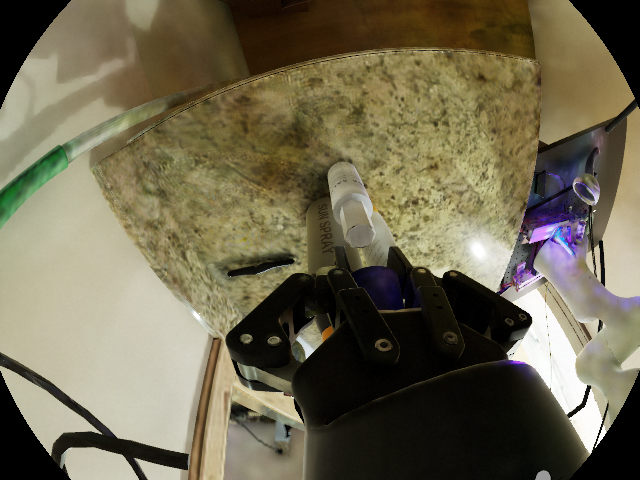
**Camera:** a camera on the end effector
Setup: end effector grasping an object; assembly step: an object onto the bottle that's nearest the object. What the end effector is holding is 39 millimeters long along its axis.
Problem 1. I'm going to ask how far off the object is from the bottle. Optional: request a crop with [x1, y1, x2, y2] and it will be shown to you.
[310, 190, 430, 310]
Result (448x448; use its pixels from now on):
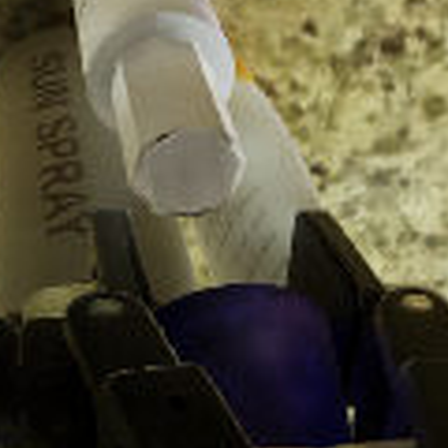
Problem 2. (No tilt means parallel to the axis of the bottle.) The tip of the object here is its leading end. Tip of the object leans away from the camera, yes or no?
No
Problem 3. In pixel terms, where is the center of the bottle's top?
(188, 173)
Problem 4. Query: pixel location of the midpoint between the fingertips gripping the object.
(208, 252)
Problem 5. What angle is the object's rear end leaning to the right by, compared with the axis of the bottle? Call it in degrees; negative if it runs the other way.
-4
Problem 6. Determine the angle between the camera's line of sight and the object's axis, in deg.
54
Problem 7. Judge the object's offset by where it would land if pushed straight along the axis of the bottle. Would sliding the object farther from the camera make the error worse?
Yes
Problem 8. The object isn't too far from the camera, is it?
Yes, it is.
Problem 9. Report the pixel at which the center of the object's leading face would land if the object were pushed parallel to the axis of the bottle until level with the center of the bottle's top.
(194, 210)
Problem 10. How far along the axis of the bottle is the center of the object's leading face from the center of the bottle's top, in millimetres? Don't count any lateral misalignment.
37.7 mm
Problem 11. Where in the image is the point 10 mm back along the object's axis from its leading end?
(236, 394)
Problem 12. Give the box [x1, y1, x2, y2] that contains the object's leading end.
[128, 281, 328, 401]
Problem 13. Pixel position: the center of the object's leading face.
(229, 347)
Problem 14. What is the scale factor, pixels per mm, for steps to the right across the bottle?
5.0
